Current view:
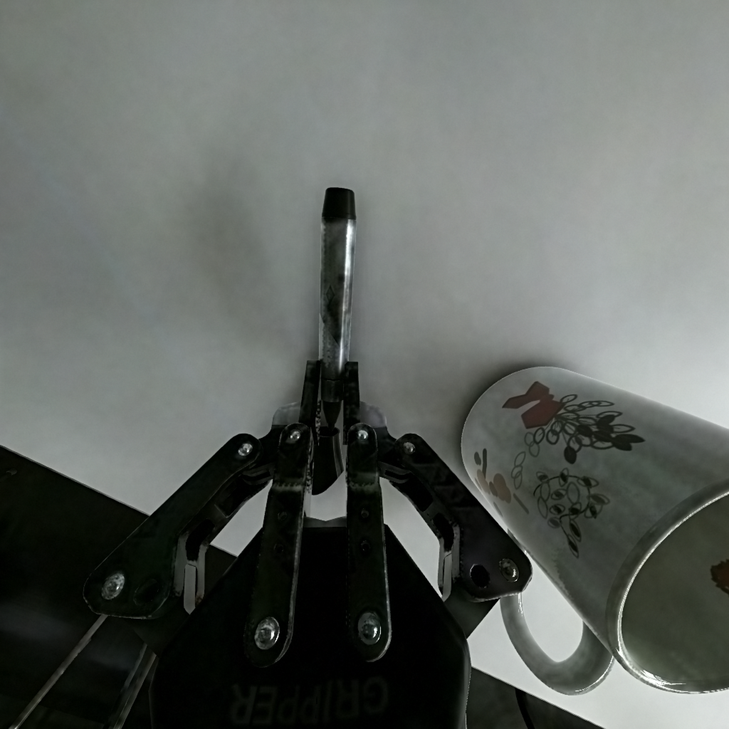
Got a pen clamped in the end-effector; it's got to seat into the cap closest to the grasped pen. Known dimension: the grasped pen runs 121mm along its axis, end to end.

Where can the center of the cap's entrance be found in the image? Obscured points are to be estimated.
[326, 431]
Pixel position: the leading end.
[331, 431]
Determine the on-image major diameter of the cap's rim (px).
23 px
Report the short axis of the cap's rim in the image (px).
10 px
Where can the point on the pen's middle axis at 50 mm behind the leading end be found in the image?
[334, 349]
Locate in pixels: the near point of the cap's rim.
[326, 436]
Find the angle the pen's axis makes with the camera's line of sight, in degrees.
54°
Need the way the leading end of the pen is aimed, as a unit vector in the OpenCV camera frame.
[-0.08, 0.92, 0.38]
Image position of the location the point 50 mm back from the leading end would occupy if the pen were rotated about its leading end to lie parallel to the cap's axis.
[335, 345]
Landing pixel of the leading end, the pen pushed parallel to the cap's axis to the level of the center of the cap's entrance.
[330, 433]
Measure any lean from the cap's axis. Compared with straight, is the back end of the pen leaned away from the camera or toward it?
Toward the camera
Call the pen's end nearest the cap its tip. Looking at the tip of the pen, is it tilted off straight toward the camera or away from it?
Away
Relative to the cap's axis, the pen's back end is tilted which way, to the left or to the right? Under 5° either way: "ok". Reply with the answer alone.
ok
